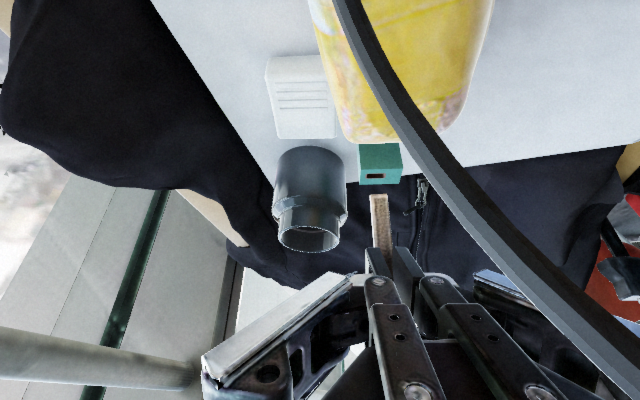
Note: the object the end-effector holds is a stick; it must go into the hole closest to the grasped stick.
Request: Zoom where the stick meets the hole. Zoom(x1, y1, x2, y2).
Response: zoom(320, 170, 430, 280)
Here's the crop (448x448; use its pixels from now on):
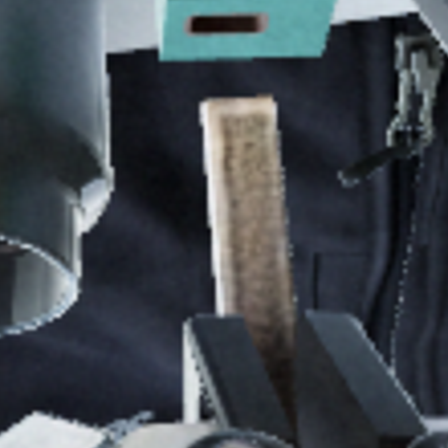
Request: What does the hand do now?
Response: Swing the stick's rear end 9° nearer to the camera, pivoting on its leading end. Roll it 5° clockwise, as seen from its rear end. Shift the stick 1.9 mm further from the camera. Then guide it straight in.
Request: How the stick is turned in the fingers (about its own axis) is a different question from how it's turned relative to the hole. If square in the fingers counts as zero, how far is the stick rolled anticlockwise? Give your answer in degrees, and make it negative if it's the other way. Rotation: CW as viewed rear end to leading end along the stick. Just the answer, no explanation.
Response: 7
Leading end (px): [237, 101]
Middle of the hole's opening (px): [226, 24]
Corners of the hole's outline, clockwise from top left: [190, 16], [265, 14], [261, 32], [188, 34]
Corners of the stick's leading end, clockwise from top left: [201, 98], [274, 93], [272, 104], [201, 108]
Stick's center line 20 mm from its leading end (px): [248, 228]
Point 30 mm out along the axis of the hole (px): [246, 189]
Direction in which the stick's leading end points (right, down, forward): [-0.01, -0.91, 0.41]
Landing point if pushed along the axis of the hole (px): [227, 17]
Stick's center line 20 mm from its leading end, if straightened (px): [251, 219]
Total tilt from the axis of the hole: 9°
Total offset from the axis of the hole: 1.9 mm
